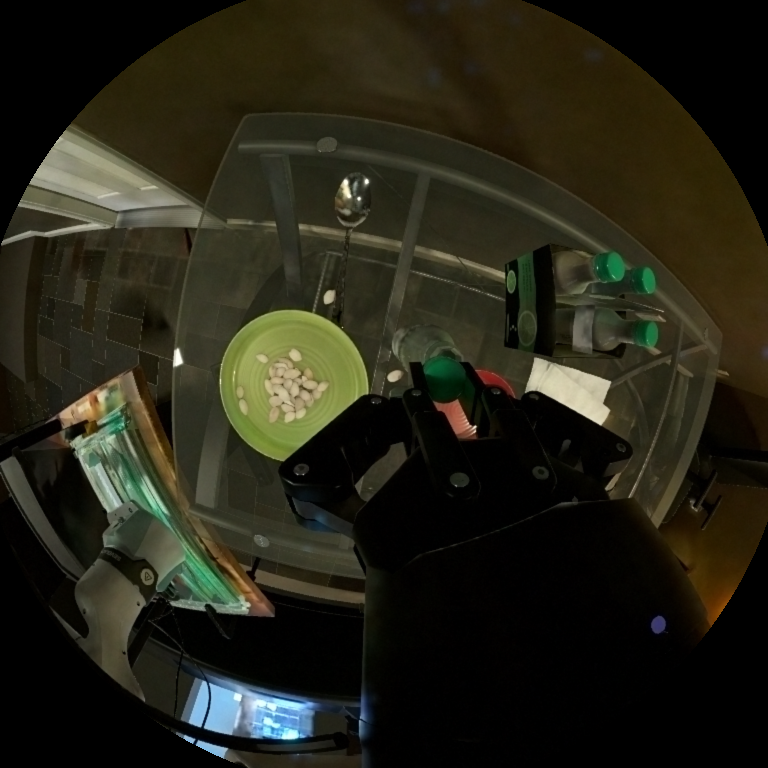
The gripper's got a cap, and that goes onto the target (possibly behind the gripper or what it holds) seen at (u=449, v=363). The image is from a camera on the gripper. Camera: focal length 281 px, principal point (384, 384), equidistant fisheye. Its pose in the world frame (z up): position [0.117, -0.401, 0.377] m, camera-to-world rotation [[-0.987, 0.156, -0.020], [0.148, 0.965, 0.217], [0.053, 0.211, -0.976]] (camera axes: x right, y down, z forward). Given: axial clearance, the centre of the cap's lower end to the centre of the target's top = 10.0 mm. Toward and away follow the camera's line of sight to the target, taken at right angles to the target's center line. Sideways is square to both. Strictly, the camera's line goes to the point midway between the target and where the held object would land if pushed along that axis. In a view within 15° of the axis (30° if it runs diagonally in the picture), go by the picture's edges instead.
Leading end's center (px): (439, 376)
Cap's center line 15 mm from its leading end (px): (444, 381)
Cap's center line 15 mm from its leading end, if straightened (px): (446, 381)
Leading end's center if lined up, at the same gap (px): (454, 365)
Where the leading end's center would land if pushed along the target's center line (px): (436, 373)

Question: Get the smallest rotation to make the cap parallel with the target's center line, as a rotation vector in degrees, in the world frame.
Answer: [-2, -4, 0]

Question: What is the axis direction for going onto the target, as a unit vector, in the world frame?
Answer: [0.00, 0.00, -1.00]

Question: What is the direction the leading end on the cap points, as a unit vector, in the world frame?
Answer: [-0.06, 0.04, -1.00]

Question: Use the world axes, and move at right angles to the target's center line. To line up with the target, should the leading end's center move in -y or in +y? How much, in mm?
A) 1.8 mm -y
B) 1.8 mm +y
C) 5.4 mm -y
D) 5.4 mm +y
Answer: C

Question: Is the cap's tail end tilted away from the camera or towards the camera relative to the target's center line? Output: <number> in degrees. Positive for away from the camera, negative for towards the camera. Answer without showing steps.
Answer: -4

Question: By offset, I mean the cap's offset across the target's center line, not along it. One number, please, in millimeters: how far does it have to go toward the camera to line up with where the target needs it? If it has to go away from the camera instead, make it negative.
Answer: -4.0 mm

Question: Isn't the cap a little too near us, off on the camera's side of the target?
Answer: Yes
